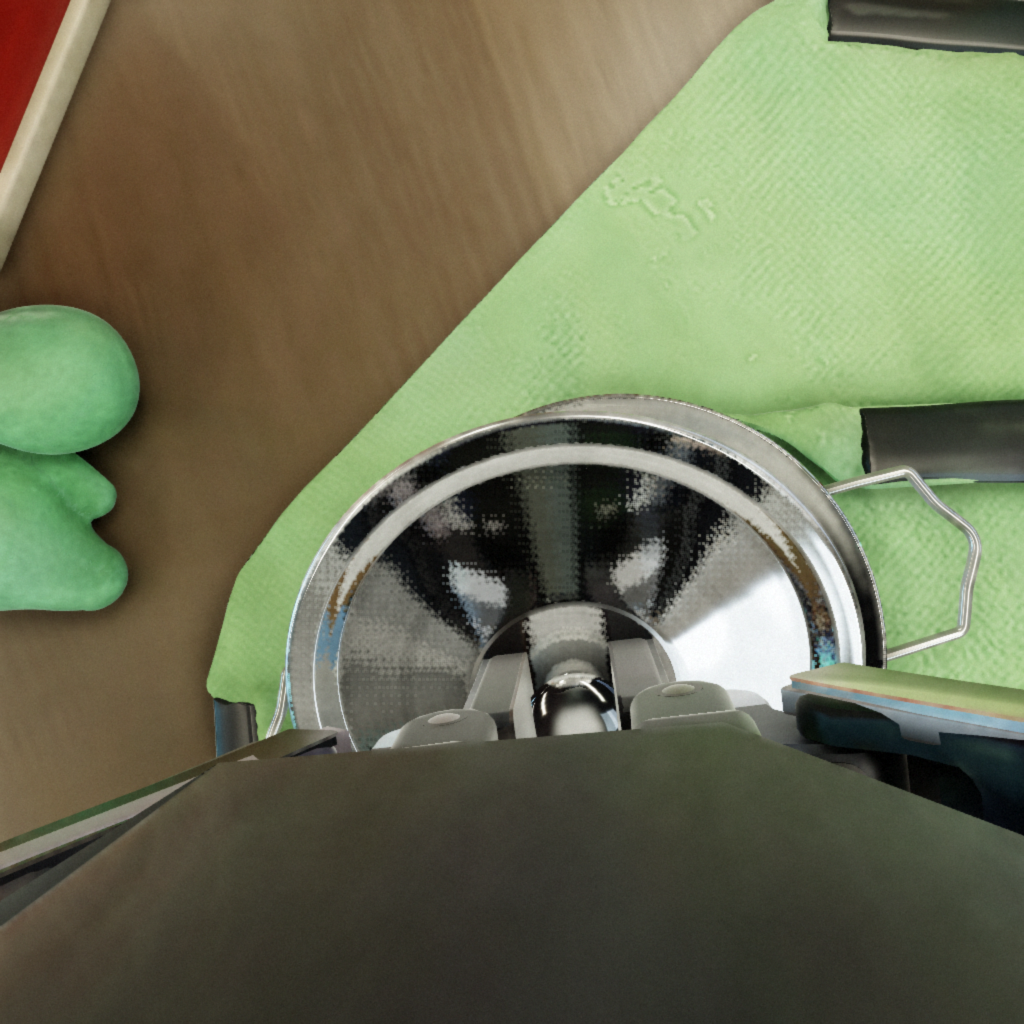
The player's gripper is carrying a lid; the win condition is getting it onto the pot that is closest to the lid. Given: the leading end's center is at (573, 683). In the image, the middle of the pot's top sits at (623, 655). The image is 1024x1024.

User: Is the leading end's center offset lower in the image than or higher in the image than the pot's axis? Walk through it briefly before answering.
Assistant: Leading end at (573, 683), pot at (623, 655)
Gap along the axis ≈ 19.6 mm
Pushed straight on, it lands at (570, 667)
Its miss has a component of 11.7 px toward the bottom of the picture
Scale that way ≈ 5.28 px/mm
Offset = 11.7 / 5.28 = 2.2 mm
Answer: Lower
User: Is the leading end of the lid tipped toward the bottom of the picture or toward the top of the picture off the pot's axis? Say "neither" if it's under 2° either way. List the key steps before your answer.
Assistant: Leading end at (573, 683)
10 mm back along its center line: (577, 717)
If it were straight, that would be at (575, 693)
The difference has a component of 24.3 px toward the bottom of the picture
At about 6.24 px/mm, that's 24.3 / 6.24 = 3.9 mm
Its back end leans asin(3.9 / 10) = 23° that way, so its leading end points toward the top of the picture
Answer: Up
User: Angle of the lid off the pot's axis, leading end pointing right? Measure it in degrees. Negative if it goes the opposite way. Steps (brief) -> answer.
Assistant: Leading end at (573, 683)
10 mm back along its center line: (577, 717)
If it were straight, that would be at (575, 693)
The difference has a component of 1.4 px right
At about 6.24 px/mm, that's 1.4 / 6.24 = 0.2 mm
Its back end leans asin(0.2 / 10) = 1° that way, so its leading end points left
Answer: -1
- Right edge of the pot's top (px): (890, 656)
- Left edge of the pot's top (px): (359, 654)
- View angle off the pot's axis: 9°
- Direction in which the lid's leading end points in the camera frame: [0.00, -0.38, 0.92]
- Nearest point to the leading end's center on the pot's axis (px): (632, 671)
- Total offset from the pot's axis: 10.2 mm
